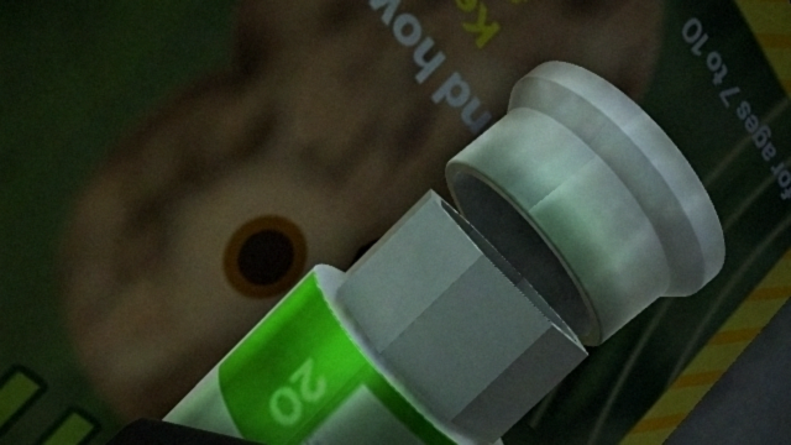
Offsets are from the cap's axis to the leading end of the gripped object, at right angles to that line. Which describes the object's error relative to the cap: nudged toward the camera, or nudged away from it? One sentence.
It's nudged toward the camera.
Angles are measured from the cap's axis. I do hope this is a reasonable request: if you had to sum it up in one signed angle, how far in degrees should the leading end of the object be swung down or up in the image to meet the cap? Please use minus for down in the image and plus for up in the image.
-5°
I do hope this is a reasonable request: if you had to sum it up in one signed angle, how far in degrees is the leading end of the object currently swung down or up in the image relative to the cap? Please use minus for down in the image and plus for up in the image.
+5°
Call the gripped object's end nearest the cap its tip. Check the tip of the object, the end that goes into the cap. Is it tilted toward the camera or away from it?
Toward the camera
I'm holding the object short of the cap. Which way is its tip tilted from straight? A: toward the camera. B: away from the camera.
A
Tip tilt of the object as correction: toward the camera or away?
As correction, the tip should be tilted 16° away from the camera.
